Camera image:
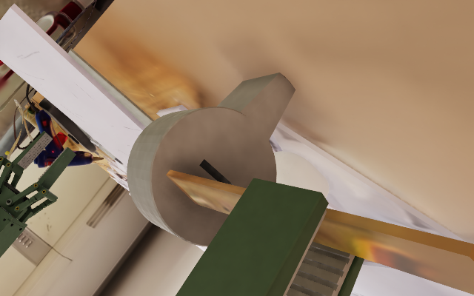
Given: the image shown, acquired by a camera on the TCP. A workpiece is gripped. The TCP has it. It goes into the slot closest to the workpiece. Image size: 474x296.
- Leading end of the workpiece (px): (182, 187)
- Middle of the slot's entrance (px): (218, 176)
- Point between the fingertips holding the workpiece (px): (305, 228)
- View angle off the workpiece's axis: 41.1°
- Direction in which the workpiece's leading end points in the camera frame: [-0.72, -0.12, 0.69]
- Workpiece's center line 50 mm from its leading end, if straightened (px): (248, 204)
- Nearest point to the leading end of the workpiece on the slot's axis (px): (232, 179)
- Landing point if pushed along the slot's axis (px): (170, 184)
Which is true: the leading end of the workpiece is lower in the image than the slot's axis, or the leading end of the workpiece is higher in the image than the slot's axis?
Lower
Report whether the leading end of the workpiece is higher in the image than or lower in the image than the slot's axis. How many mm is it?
Lower, 6.9 mm
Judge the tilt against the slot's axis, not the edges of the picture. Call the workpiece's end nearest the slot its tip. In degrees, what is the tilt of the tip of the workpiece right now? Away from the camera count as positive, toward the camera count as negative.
-18.9°
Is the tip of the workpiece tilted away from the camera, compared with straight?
No
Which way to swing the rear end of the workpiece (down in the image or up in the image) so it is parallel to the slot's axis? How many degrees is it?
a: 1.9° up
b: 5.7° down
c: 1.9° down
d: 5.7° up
a
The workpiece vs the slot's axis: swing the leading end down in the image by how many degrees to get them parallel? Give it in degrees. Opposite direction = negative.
1.9
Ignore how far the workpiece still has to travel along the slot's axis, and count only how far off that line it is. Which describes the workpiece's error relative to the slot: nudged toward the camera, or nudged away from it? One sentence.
It's nudged toward the camera.
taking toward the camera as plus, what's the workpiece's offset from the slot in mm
+20.2 mm
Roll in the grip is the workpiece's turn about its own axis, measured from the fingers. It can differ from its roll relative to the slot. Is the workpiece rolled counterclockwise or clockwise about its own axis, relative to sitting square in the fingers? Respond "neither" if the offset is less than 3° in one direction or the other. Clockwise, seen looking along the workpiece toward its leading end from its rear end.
neither
